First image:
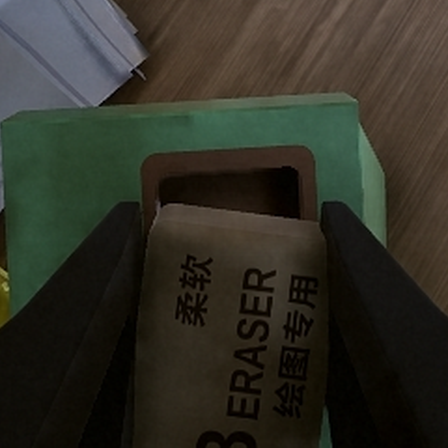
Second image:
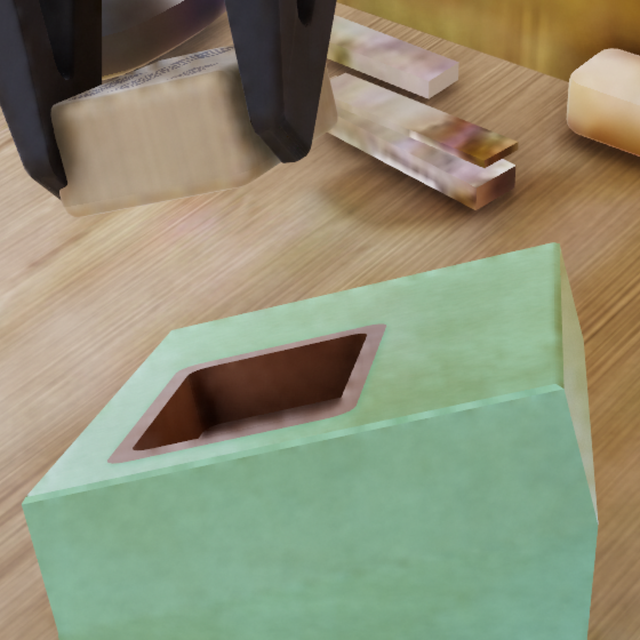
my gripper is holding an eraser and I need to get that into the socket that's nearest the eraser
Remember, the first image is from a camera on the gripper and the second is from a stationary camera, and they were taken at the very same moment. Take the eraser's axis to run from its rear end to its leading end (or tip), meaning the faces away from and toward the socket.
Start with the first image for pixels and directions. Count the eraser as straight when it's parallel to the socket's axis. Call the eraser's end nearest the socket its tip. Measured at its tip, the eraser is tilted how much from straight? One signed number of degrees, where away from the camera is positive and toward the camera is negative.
+2°

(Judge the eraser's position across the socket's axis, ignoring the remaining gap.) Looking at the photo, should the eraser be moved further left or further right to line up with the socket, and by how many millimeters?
Further right, 2 mm

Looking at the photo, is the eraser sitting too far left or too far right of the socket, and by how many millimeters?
Too far left, 2 mm

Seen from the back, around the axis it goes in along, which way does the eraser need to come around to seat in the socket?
Counterclockwise

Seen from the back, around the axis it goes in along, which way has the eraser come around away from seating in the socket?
Clockwise

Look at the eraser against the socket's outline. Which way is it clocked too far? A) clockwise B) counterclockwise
A

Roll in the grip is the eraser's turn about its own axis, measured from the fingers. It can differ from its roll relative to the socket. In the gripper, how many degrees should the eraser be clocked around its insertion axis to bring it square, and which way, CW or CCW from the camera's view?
8° CCW

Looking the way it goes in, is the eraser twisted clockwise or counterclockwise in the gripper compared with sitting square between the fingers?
It's twisted clockwise in the gripper.
